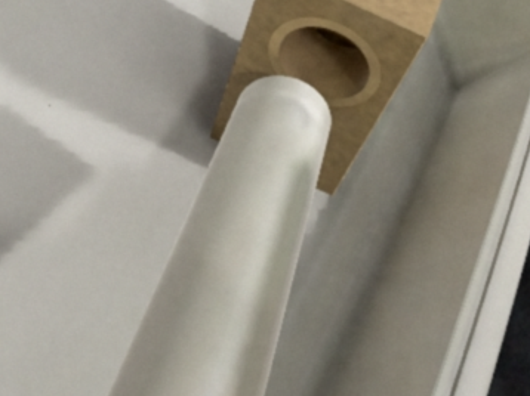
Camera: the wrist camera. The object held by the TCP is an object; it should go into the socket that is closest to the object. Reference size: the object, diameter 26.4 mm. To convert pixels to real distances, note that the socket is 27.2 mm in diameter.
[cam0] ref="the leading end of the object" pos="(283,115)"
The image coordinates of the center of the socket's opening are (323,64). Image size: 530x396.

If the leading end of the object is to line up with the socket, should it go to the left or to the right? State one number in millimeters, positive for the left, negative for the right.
-3.6

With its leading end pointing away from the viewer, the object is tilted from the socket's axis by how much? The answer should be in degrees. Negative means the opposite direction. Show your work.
If it were straight, the object would be seen about 51° from end-on
It's seen about 36° from end-on
Its back end leans 51 - 36 = 15° toward the viewer, so its leading end points away from the viewer
Final answer: +15

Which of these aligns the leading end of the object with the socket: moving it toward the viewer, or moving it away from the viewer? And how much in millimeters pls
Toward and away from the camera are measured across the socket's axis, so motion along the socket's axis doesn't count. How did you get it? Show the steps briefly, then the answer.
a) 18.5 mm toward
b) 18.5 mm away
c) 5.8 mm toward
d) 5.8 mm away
Leading end at (283,115), socket at (323,64)
Gap along the axis ≈ 18.9 mm
Pushed straight in, it lands at (305,70)
Its miss has a component of 13.7 px away from the viewer
Scale that way ≈ 2.38 px/mm
Offset = 13.7 / 2.38 = 5.8 mm
Final answer: c
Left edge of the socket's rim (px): (280,43)
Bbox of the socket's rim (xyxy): [278, 26, 369, 98]
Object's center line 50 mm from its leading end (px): (240,242)
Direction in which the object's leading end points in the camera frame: [0.21, -0.51, 0.83]
